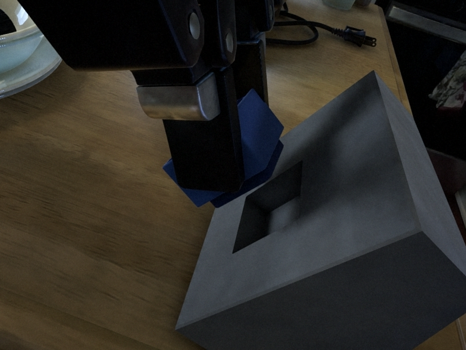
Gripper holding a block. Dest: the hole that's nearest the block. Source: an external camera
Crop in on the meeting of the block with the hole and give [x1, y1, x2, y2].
[170, 90, 370, 290]
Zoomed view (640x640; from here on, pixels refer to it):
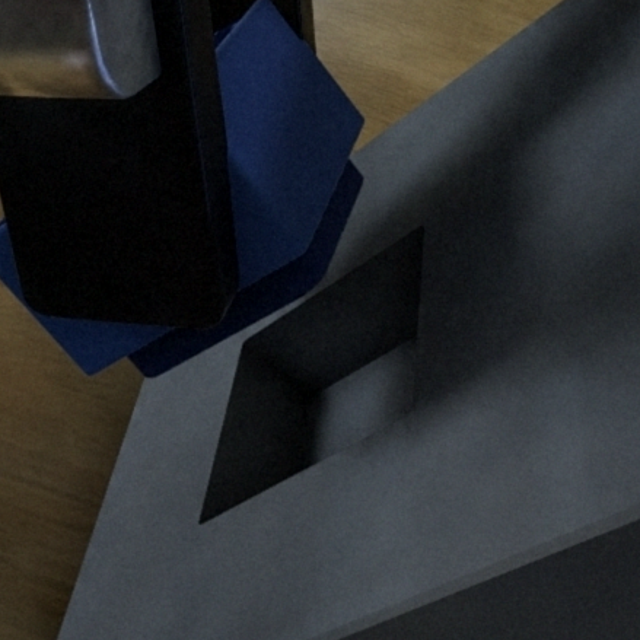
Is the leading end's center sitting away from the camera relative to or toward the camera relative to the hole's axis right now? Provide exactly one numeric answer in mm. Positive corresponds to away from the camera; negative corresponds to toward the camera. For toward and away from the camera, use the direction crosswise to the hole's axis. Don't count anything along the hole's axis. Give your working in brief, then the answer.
Leading end at [257, 276], hole at [313, 371]
Gap along the axis ≈ 14.6 mm
Pushed straight in, it lands at [343, 351]
Its miss has a component of 9.9 px toward the camera
Scale that way ≈ 3.78 px/mm
Offset = 9.9 / 3.78 = 2.6 mm
Final answer: -2.6
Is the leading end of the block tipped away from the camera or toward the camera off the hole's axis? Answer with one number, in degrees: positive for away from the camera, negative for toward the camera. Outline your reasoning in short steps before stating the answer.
Leading end at [257, 276]
10 mm back along its center line: [203, 210]
If it were straight, that would be at [195, 221]
The difference has a component of 2.3 px away from the camera
At about 2.58 px/mm, that's 2.3 / 2.58 = 0.9 mm
Its back end leans asin(0.9 / 10) = 5° that way, so its leading end points toward the camera
Final answer: -5
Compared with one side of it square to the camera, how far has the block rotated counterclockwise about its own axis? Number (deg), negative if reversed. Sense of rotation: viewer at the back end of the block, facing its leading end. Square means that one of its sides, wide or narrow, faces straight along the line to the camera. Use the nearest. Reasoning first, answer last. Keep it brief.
Across its leading end, its midline runs from [176, 323] to [348, 223]
Square to the camera, that would run from [169, 349] to [347, 202]
So it's rolled about 32° clockwise
Final answer: -32
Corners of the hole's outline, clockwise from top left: [242, 341], [424, 223], [412, 412], [197, 526]
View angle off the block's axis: 74°
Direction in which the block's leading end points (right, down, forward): [0.63, 0.74, 0.23]
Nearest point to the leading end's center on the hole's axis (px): [228, 298]
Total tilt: 10°
